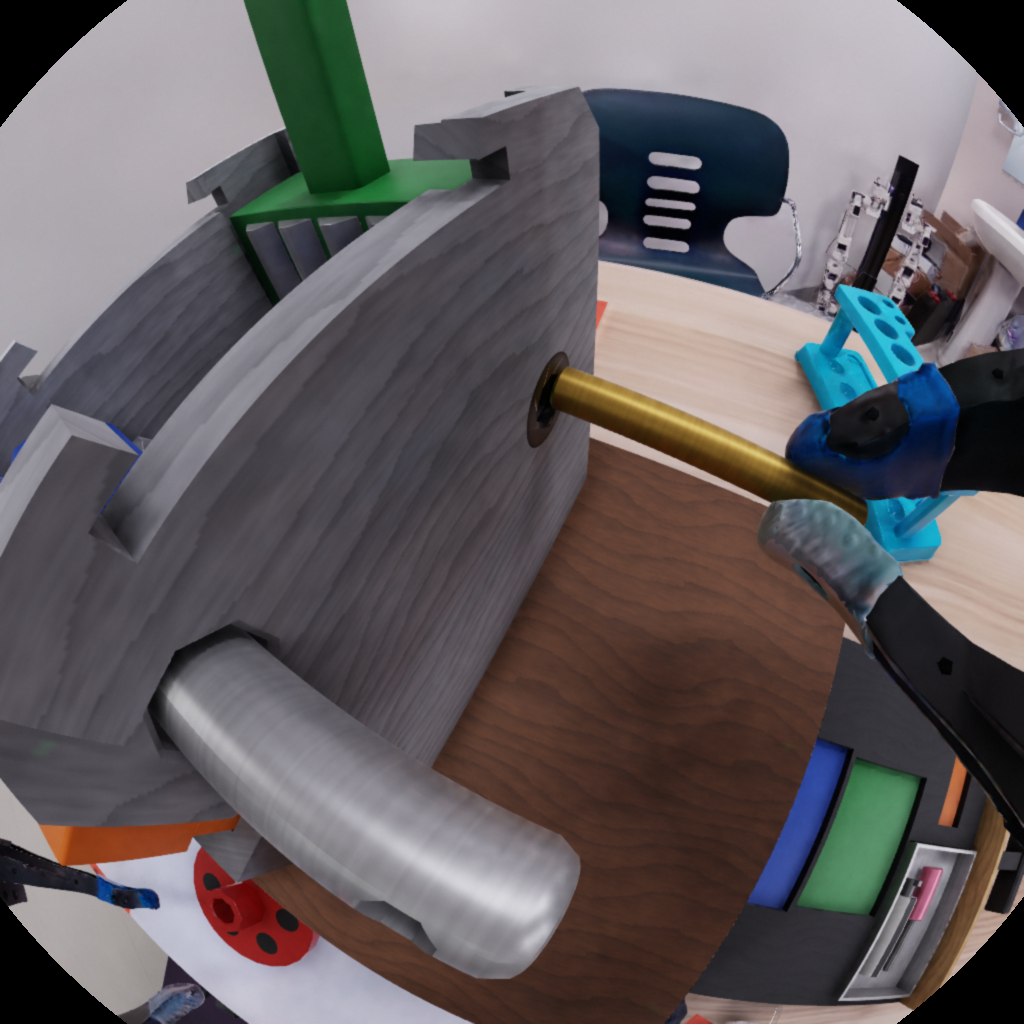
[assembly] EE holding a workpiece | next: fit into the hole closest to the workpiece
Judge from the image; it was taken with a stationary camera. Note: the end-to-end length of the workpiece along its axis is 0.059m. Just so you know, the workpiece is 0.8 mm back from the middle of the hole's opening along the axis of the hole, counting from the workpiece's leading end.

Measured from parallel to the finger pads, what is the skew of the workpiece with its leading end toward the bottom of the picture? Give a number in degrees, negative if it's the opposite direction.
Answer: +1

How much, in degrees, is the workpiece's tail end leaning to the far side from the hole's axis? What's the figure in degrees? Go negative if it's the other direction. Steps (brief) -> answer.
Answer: Leading end at [558, 386]
30 mm back along its center line: [718, 451]
If it were straight, that would be at [721, 447]
The difference has a component of 0.7 px to the far side
At about 0.47 px/mm, that's 0.7 / 0.47 = 1.5 mm
Its tail end leans asin(1.5 / 30) = 3° that way, so its leading end points to the near side
=> +3
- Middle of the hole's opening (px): [548, 399]
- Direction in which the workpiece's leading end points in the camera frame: [-0.88, -0.40, 0.25]
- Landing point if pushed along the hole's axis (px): [554, 385]
